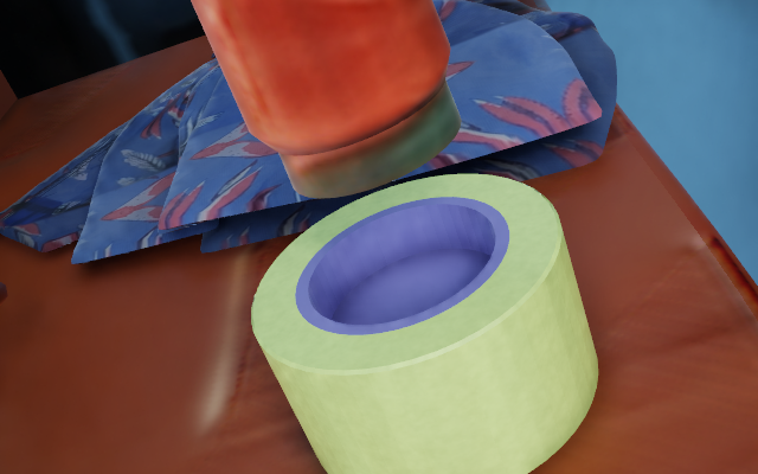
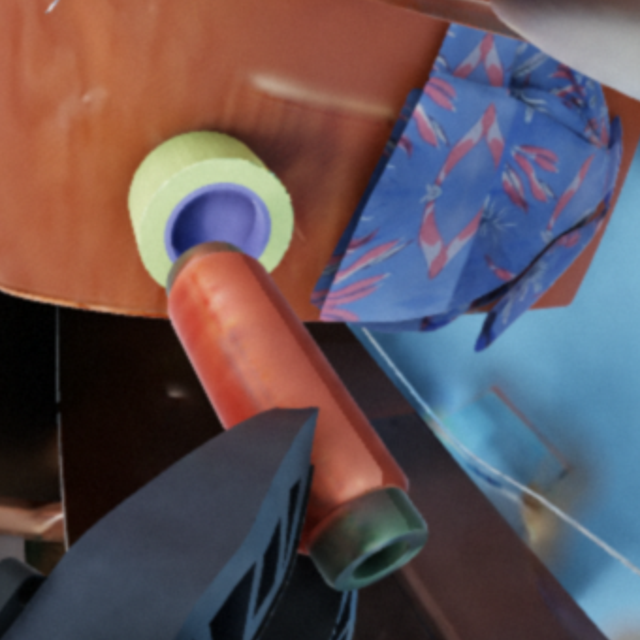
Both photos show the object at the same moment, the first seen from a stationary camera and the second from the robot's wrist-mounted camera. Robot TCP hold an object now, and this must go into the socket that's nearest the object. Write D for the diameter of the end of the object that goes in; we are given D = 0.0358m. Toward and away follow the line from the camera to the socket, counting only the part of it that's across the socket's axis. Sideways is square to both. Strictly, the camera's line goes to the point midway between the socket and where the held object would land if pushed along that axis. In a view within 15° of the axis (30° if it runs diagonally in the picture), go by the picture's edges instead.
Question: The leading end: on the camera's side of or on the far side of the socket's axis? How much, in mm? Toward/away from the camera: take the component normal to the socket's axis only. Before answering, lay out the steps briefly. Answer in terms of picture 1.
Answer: Picture 1: leading end at [375, 149], socket at [400, 260]
Picture 2: leading end at [209, 280], socket at [219, 234]
Let g be the gap along the axis, d the offset away from picture 1's camera, and s the offset to the right in picture 1
s ≈ 3.1 mm
In picture 1 it looks 19.6 mm out along the axis: 0.85 g + 0.52 d - 0.01 s = 19.6
In picture 2 it looks -10.8 mm across the axis (right is positive): 0.84 d - 0.54 s = -10.8
Solving: g = 29.7 mm, d = -10.9 mm
=> camera's side, 10.9 mm

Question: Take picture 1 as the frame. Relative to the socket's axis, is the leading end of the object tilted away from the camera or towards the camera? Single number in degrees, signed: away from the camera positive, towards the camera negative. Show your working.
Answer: Leading end at [375, 149]
20 mm back along its center line: [331, 43]
If it were straight, that would be at [335, 44]
The difference has a component of 2.2 px away from the camera
At about 1.9 px/mm, that's 2.2 / 1.9 = 1.2 mm
Its tail end leans asin(1.2 / 20) = 3° that way, so its leading end points towards the camera
=> -3

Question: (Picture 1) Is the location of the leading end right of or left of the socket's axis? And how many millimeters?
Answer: right, 3.1 mm
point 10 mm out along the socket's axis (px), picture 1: [384, 219]
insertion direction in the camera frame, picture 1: [0.32, 0.81, 0.50]
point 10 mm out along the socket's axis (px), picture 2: [225, 246]
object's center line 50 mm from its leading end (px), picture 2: [264, 369]
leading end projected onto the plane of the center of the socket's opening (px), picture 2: [191, 241]
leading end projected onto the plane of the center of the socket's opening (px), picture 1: [425, 282]
